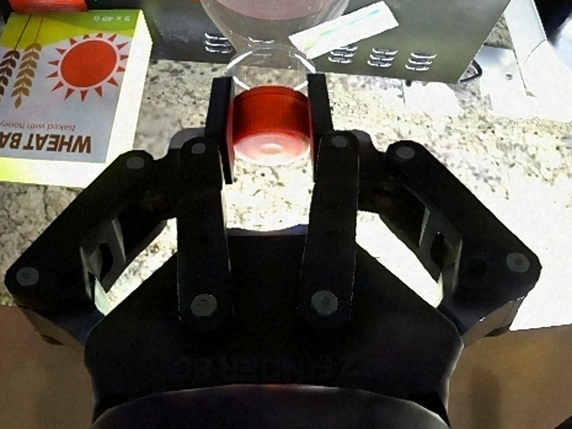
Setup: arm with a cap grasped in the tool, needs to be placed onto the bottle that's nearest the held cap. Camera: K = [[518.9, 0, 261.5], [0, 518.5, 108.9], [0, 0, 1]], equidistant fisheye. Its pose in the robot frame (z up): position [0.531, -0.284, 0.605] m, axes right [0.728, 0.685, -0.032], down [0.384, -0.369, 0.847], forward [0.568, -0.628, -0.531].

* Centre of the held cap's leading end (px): (271, 107)
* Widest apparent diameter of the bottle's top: 88 px
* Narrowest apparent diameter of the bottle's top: 52 px
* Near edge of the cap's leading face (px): (271, 85)
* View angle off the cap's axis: 58.4 deg
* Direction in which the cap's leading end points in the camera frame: [0.01, -0.85, 0.52]
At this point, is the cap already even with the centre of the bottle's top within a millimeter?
No
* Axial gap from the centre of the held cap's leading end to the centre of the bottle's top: 12.7 mm
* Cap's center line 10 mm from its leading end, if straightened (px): (270, 131)
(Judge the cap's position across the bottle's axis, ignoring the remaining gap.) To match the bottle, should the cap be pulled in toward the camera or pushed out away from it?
Pulled in
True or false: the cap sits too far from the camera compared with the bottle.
True
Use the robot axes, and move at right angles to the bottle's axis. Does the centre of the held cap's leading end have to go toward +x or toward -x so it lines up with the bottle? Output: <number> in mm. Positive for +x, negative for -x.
-2.3
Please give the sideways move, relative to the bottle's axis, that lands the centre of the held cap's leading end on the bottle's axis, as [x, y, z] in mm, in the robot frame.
[-2.3, 2.0, 0.0]
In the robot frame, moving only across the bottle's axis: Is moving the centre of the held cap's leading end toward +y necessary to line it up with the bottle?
Yes
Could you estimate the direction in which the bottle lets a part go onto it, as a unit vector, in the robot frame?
[0.00, 0.00, -1.00]
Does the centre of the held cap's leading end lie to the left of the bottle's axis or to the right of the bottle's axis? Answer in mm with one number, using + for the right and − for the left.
0.3
